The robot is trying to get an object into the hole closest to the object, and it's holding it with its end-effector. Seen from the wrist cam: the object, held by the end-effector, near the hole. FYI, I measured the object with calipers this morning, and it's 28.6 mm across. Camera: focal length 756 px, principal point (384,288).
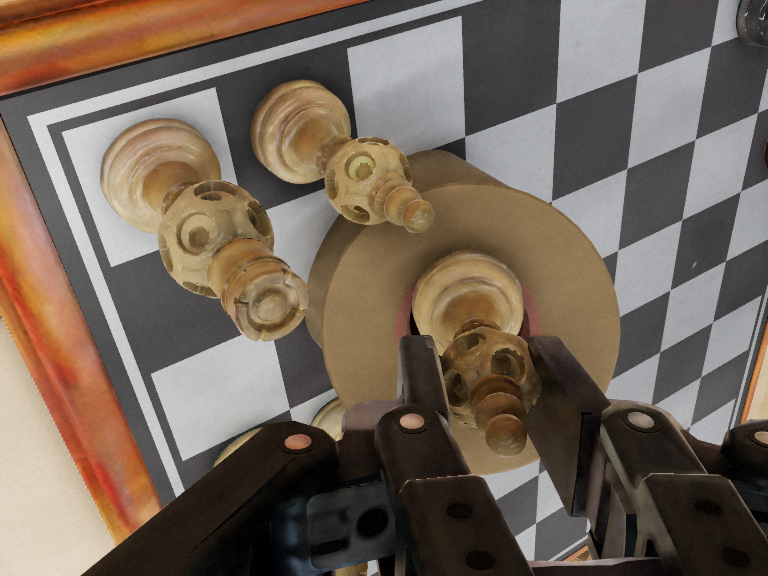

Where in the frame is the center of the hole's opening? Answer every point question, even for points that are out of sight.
(468,332)
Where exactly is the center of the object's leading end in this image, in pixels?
(467,301)
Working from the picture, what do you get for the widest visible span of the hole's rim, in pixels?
124 px
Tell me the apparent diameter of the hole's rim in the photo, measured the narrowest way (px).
121 px
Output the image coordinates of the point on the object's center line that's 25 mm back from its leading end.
(479,341)
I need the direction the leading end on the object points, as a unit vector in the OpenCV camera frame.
[-0.01, -0.35, 0.94]
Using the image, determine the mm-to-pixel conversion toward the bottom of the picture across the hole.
3.7
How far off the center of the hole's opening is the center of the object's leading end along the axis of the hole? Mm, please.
Hard to tell when looking along the axis: roughly 0 to 19 mm. A look from the side would settle it.
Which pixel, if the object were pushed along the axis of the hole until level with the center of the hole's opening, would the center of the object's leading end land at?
(466,299)
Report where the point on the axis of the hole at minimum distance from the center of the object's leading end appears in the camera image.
(468,335)
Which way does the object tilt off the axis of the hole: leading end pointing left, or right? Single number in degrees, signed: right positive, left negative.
-5
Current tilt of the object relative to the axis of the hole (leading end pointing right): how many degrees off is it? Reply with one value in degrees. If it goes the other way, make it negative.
-5
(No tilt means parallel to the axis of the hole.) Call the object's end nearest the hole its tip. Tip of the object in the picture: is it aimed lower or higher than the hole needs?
higher
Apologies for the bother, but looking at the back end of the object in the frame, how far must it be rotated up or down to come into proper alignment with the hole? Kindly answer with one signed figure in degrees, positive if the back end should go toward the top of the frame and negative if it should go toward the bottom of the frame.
+14°
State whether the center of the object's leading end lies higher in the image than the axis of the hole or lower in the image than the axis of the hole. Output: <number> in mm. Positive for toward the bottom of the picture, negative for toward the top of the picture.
-8.9
